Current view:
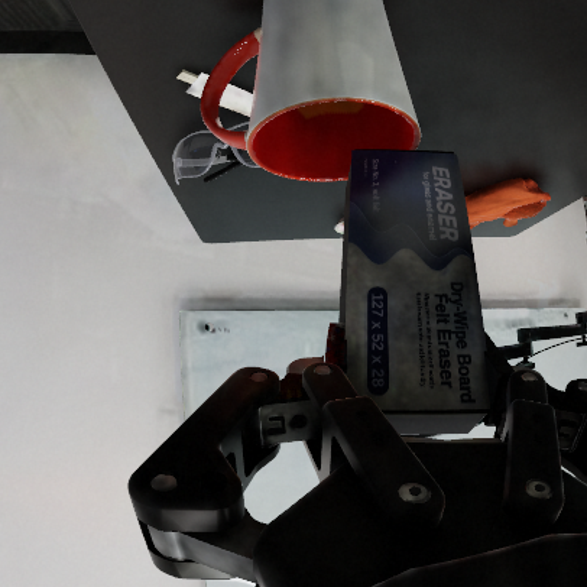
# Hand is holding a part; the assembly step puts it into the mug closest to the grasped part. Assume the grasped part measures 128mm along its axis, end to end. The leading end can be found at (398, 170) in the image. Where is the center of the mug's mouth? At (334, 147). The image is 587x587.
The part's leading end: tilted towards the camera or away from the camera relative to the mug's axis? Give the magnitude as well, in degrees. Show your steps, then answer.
If it were straight, the part would be seen about 66° from end-on
It's seen about 42° from end-on
Its back end leans 66 - 42 = 24° towards the camera, so its leading end points away from the camera
Final answer: 24 degrees away

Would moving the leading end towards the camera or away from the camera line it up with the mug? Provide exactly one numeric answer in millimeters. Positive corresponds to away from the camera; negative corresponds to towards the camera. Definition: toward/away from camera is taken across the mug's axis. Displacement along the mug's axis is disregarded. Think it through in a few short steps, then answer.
Leading end at (398, 170), mug at (334, 147)
Gap along the axis ≈ 14.7 mm
Pushed straight in, it lands at (395, 145)
Its miss has a component of 3.5 px away from the camera
Scale that way ≈ 0.89 px/mm
Offset = 3.5 / 0.89 = 3.9 mm
Final answer: -3.9

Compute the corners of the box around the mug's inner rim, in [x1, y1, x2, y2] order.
[251, 101, 415, 179]

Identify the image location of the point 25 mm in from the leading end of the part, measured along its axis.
(402, 205)

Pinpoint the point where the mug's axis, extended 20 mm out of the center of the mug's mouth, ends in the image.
(336, 182)

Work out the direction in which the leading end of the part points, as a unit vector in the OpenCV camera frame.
[0.02, -0.86, 0.51]

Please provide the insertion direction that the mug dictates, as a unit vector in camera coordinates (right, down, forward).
[-0.06, -0.99, 0.13]

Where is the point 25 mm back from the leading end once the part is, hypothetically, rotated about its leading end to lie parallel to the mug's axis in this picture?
(403, 216)
